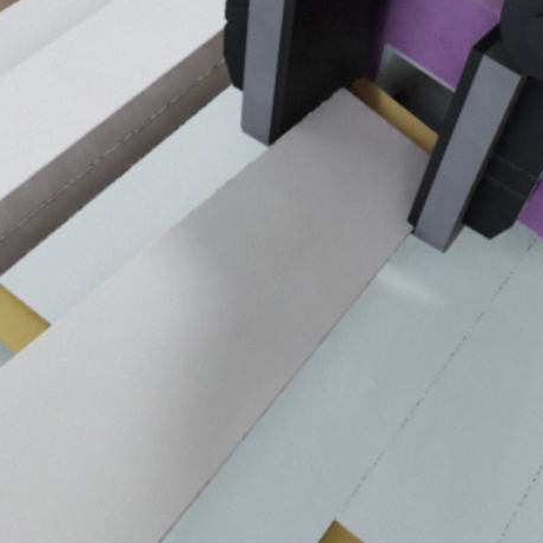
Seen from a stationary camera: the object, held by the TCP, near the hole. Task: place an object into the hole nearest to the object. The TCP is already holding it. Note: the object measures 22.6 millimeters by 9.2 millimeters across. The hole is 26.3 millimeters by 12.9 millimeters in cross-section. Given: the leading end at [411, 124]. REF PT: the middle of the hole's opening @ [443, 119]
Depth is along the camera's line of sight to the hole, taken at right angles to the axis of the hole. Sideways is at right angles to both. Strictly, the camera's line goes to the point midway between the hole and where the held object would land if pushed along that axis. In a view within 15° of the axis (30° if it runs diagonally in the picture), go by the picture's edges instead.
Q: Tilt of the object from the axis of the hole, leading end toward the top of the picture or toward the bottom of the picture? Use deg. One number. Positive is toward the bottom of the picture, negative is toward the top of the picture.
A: -6
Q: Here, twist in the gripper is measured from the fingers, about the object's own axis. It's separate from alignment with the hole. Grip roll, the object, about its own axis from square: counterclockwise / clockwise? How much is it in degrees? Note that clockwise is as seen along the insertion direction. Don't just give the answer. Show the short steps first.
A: Across its leading end, its midline runs from [358, 82] to [464, 166]
Square in the fingers, that would run from [355, 91] to [468, 158]
So it's rolled about 12° clockwise
=> Clockwise, 12°
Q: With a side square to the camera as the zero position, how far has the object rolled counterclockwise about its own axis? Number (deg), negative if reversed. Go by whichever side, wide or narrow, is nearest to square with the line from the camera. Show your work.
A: Across its leading end, its midline runs from [358, 82] to [464, 166]
Square to the camera, that would run from [361, 77] to [459, 170]
So it's rolled about 8° counterclockwise
=> 8
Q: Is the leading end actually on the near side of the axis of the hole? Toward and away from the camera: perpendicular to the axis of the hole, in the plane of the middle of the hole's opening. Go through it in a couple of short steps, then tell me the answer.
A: Leading end at [411, 124], hole at [443, 119]
Gap along the axis ≈ 6.0 mm
Pushed straight in, it lands at [431, 109]
Its miss has a component of 3.3 px to the far side
Scale that way ≈ 4.05 px/mm
Offset = 3.3 / 4.05 = 0.8 mm
=> No
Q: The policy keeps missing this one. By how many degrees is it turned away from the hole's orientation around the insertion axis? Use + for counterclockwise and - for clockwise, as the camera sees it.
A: -12°
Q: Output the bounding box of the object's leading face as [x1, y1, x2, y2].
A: [354, 73, 470, 173]
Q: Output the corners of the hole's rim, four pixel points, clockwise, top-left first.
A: [392, 51], [517, 134], [493, 185], [377, 105]
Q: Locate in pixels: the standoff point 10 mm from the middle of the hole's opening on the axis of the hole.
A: [410, 146]
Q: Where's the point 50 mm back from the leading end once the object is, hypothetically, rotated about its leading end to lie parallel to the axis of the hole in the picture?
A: [147, 323]
